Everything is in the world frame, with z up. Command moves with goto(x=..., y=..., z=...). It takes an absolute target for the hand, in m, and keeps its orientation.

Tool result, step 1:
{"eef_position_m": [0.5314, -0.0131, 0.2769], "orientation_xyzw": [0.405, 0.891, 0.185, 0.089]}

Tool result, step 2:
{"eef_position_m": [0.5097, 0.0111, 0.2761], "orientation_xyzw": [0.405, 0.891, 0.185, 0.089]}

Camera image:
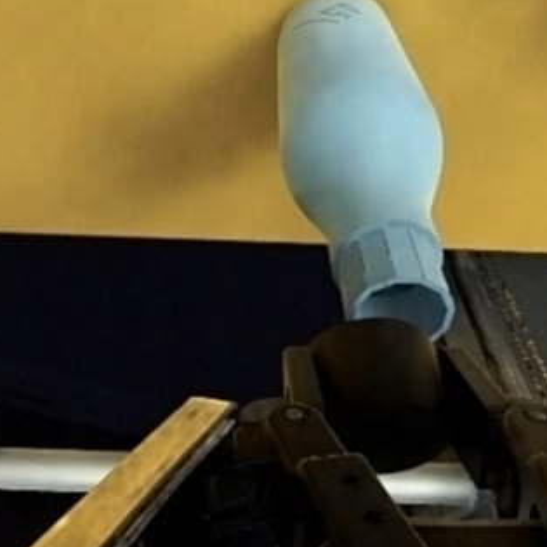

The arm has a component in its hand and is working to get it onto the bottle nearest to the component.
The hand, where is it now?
[0.5097, 0.0111, 0.2761]
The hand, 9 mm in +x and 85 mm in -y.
goto(x=0.5187, y=-0.0739, z=0.2761)
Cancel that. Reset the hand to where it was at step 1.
goto(x=0.5314, y=-0.0131, z=0.2769)
